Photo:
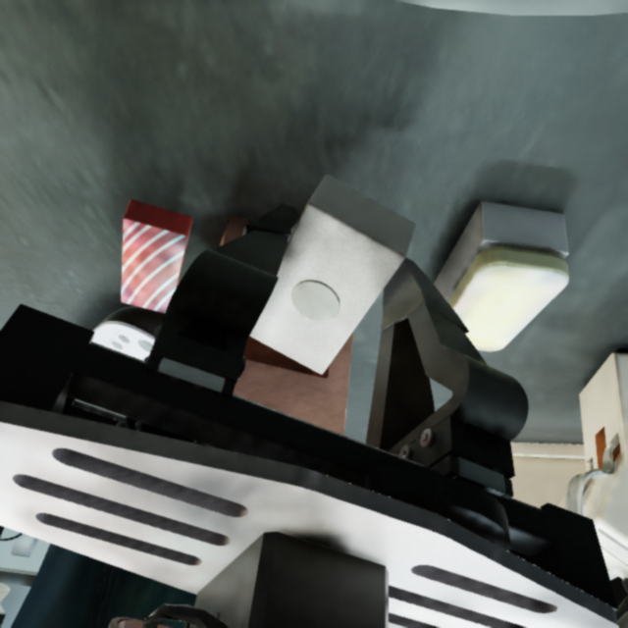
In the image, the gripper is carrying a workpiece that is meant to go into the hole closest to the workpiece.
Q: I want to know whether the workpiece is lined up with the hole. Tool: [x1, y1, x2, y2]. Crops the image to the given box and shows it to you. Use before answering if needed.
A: [120, 150, 400, 430]
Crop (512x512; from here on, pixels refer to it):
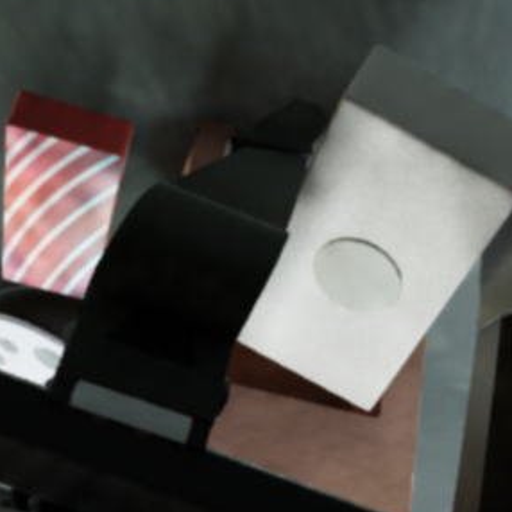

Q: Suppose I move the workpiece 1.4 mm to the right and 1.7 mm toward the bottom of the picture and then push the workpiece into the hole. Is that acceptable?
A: No. That move goes the wrong way. Swing the workpiece's tail end 3° to the left and 14° toward the bottom of the picture, pivoting on its leading end. Roll it 18° anticlockwise, as seen from its tail end. Shift the workpiece 1.4 mm to the right and 1.7 mm toward the top of the picture. Then push it straight in.

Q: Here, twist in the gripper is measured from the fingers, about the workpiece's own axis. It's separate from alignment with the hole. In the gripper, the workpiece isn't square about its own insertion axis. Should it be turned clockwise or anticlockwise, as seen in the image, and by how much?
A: anticlockwise, 12°

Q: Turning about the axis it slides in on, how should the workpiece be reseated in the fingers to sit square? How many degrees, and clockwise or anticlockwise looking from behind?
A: 12 degrees anticlockwise

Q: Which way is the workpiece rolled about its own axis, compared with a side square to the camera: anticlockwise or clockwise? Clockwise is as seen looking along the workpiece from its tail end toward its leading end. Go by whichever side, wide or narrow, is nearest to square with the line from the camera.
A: Anticlockwise

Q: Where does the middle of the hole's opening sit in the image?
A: x=309, y=352

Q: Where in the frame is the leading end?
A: x=314, y=344

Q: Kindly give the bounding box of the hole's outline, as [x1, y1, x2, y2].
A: [220, 286, 389, 418]

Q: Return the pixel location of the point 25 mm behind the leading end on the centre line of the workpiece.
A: x=353, y=277

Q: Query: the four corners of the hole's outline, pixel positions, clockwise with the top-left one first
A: x=239, y=286, x=389, y=326, x=379, y=418, x=220, y=381

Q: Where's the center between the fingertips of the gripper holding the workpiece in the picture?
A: x=410, y=162

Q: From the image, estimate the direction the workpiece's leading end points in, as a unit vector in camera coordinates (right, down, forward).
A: [-0.37, 0.61, 0.70]

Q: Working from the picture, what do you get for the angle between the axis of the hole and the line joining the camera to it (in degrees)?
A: 27°

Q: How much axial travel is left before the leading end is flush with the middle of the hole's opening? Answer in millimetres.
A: 9.1 mm

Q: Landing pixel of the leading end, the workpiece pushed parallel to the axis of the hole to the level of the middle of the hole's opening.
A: x=303, y=358

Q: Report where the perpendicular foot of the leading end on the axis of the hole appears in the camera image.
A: x=320, y=338
